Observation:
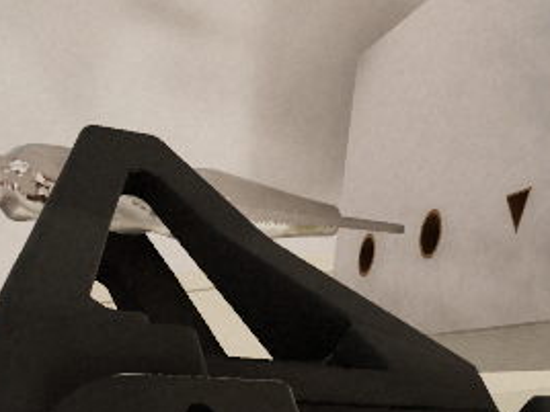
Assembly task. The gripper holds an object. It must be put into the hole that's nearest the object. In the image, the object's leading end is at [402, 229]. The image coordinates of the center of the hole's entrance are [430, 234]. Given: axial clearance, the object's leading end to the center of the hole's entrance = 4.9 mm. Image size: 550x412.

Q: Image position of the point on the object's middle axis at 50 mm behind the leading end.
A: [188, 204]

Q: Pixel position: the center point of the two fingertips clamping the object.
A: [103, 170]

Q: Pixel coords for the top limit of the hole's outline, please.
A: [434, 213]

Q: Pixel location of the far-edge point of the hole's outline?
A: [422, 232]

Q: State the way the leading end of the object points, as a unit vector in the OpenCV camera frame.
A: [0.86, 0.17, 0.49]

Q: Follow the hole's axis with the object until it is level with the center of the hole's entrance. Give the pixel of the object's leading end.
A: [423, 233]

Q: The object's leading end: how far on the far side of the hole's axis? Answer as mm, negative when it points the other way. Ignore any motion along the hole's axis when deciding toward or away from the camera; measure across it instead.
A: +3.6

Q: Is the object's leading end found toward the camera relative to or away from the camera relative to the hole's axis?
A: Away

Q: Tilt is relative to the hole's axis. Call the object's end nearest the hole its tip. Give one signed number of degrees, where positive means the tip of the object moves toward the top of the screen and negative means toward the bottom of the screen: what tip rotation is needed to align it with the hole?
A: -4

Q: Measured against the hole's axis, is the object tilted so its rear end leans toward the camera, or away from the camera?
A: Toward
